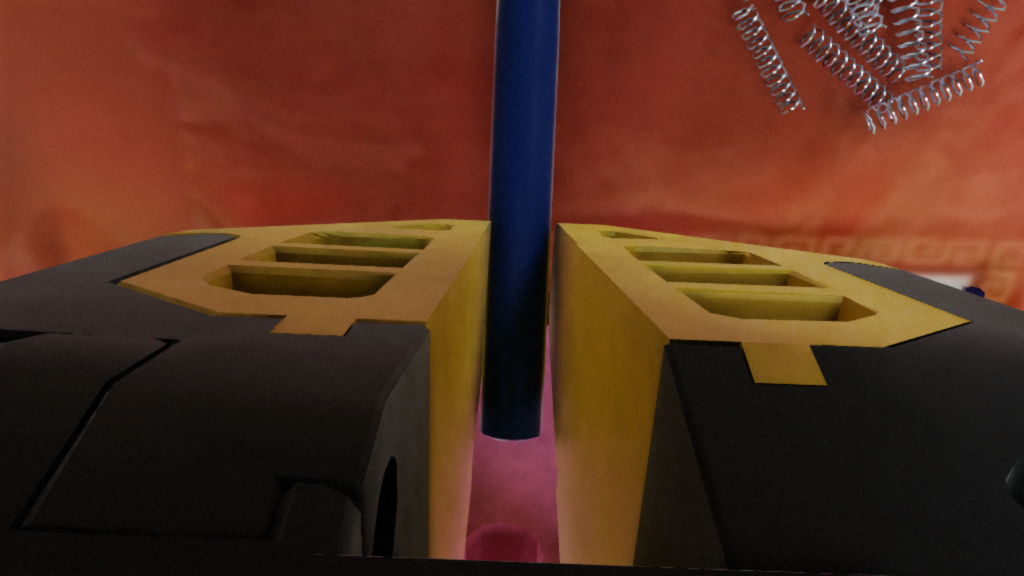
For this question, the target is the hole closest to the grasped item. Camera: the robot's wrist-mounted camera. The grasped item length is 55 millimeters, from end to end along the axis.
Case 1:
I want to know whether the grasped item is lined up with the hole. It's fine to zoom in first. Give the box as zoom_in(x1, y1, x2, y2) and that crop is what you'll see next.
zoom_in(240, 106, 710, 576)
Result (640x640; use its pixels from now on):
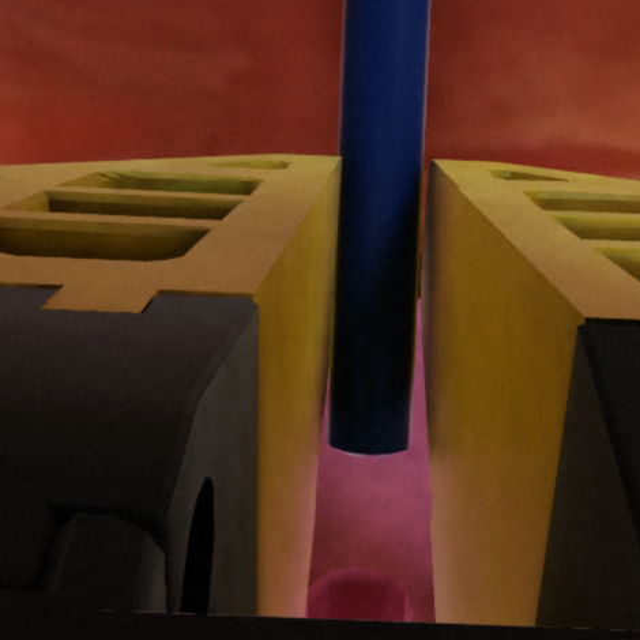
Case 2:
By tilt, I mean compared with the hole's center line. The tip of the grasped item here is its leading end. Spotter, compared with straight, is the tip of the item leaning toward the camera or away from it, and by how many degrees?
Toward the camera, 33°
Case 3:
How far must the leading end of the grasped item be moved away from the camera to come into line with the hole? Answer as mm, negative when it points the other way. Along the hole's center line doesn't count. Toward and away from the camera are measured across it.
0.3
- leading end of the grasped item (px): (368,449)
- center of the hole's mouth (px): (356,612)
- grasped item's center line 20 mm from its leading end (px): (378,209)
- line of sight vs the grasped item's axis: 75°
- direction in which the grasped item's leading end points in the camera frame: [-0.04, 0.99, 0.11]
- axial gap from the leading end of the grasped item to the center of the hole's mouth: 22.5 mm
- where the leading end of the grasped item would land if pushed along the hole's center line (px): (361,614)
